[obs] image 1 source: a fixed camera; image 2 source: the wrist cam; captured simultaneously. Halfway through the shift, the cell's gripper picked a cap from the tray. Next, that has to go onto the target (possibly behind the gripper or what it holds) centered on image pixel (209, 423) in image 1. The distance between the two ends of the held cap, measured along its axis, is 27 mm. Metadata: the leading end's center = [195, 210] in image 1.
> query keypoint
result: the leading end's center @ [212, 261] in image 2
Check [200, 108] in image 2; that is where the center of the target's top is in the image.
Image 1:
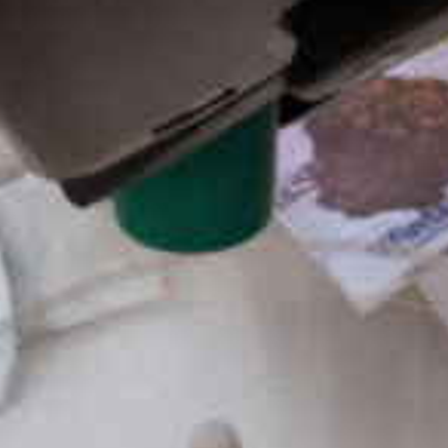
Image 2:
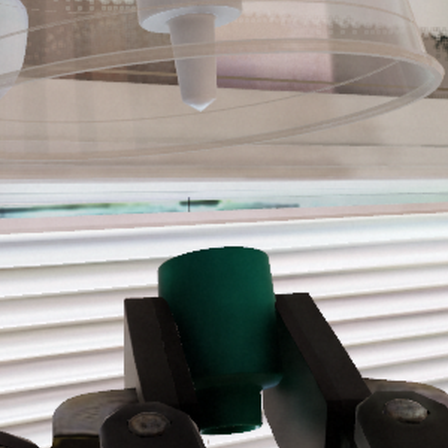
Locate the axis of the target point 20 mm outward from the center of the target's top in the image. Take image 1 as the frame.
[169, 263]

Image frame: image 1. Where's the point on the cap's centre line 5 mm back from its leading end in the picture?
[193, 166]

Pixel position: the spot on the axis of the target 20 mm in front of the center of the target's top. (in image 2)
[212, 224]

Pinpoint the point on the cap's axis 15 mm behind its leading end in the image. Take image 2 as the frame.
[220, 352]

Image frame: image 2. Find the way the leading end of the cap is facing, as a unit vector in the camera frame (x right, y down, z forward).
[-0.06, -0.93, 0.36]

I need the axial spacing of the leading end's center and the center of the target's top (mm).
26

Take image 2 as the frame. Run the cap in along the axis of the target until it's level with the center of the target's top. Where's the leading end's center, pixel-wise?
[196, 102]

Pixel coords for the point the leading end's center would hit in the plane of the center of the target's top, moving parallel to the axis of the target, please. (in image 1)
[247, 431]

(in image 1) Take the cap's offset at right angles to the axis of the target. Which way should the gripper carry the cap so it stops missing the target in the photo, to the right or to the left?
It should carry it to the left.

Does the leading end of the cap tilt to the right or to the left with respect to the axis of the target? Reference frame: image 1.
left

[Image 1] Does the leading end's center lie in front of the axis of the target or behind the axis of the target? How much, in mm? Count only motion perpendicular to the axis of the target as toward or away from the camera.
3 mm in front

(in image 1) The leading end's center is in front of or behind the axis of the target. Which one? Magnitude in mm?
3 mm in front

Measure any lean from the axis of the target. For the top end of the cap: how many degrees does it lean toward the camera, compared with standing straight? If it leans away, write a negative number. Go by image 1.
+11°

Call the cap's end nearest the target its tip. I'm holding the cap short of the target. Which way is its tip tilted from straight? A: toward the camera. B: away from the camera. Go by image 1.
B
